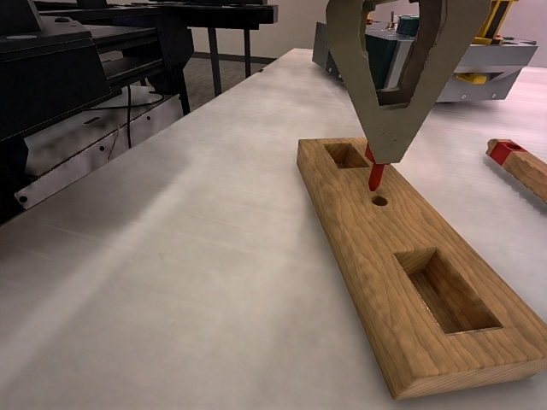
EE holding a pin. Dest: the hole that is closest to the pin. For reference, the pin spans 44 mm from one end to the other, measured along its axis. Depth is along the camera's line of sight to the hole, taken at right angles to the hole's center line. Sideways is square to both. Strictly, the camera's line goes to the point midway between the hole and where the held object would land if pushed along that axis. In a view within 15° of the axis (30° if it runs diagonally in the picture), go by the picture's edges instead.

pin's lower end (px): [372, 190]
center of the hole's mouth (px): [378, 200]
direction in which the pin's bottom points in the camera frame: [-0.01, 0.83, 0.55]
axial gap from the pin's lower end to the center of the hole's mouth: 3.9 mm
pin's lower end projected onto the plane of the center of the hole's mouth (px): [370, 195]
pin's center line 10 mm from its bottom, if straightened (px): [376, 177]
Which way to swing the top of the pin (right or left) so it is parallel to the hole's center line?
right
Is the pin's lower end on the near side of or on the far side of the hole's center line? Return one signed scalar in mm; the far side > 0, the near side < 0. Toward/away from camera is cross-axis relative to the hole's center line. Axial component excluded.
3.2
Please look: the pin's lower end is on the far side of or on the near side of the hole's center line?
far side
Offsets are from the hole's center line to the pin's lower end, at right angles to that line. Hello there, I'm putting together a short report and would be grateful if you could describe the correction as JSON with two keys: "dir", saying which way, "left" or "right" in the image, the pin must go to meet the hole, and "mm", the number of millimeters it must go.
{"dir": "right", "mm": 5.8}
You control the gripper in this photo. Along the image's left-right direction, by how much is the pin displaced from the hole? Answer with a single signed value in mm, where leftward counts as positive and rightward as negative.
+5.8 mm
